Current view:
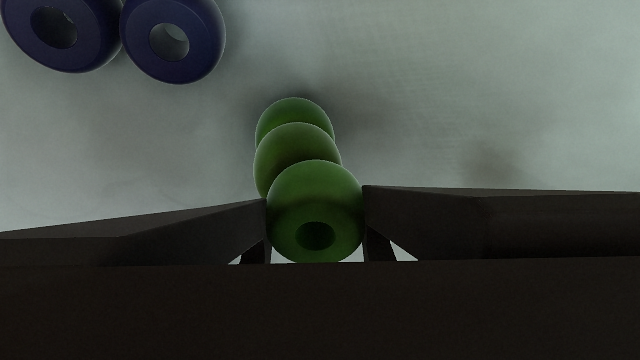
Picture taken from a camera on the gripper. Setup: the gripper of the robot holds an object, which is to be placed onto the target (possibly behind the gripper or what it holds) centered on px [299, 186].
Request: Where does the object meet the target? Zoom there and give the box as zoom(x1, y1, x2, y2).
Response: zoom(210, 80, 410, 280)
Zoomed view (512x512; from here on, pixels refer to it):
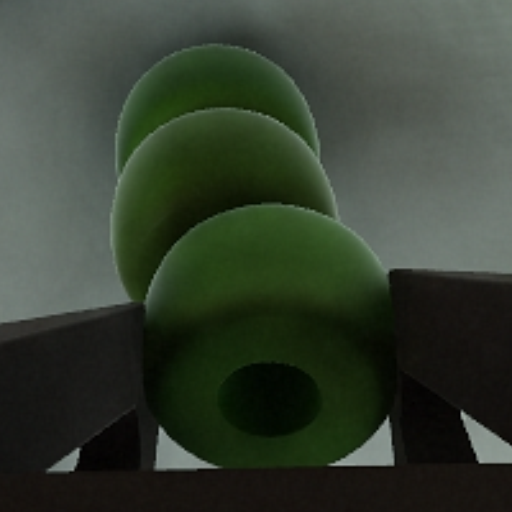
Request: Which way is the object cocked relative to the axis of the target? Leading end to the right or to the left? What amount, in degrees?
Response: Right, 6 degrees
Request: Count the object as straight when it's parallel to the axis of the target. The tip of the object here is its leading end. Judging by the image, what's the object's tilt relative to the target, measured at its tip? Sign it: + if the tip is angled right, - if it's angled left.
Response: 6°
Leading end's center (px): (272, 288)
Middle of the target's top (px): (230, 273)
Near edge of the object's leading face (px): (261, 196)
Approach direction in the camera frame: [-0.11, -0.61, 0.79]
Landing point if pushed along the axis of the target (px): (269, 270)
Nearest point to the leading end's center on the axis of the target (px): (231, 292)
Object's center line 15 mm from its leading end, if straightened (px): (285, 379)
